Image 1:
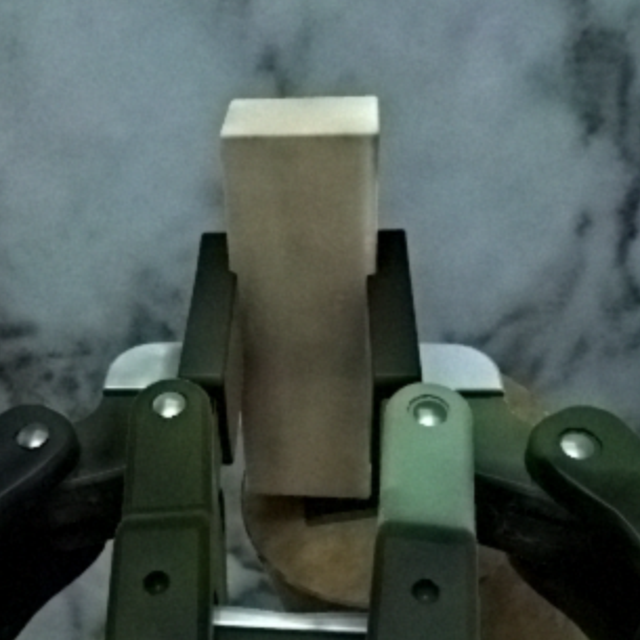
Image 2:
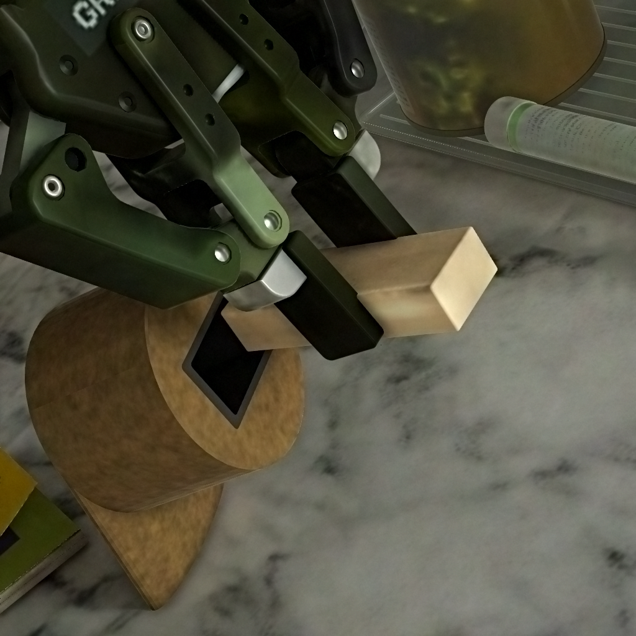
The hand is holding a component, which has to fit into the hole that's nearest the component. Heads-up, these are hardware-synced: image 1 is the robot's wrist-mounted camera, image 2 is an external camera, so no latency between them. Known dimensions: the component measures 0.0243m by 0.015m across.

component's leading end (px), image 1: (309, 471)
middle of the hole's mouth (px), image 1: (392, 464)
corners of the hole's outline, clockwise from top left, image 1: (321, 440), (459, 416), (473, 492), (321, 515)
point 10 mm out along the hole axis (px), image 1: (381, 431)
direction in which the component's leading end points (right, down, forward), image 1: [0.08, 0.84, 0.54]
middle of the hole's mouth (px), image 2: (229, 355)
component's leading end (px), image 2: (254, 304)
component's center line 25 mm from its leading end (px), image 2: (318, 296)
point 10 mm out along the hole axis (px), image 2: (256, 344)
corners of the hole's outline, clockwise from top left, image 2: (223, 295), (267, 345), (235, 416), (190, 365)
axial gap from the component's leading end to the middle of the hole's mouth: 6 mm
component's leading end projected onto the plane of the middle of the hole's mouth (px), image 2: (239, 310)
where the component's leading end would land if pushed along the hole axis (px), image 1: (317, 489)

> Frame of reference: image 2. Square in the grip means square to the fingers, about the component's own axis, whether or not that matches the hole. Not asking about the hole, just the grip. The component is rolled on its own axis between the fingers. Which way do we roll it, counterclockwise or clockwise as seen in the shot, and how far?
Counterclockwise, 2°

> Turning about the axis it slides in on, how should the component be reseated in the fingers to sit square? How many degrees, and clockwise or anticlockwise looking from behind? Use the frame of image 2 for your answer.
2 degrees anticlockwise

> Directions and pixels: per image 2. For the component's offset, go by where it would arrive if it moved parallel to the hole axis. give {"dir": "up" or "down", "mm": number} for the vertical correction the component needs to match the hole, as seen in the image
{"dir": "down", "mm": 11}

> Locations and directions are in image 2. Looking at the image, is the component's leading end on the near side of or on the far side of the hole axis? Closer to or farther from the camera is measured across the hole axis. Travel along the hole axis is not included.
far side

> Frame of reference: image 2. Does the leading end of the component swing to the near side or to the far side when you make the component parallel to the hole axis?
near side

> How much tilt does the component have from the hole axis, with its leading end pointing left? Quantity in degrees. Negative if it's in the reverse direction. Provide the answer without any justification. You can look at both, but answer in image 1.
15

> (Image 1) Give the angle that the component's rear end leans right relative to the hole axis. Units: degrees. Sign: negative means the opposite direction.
15
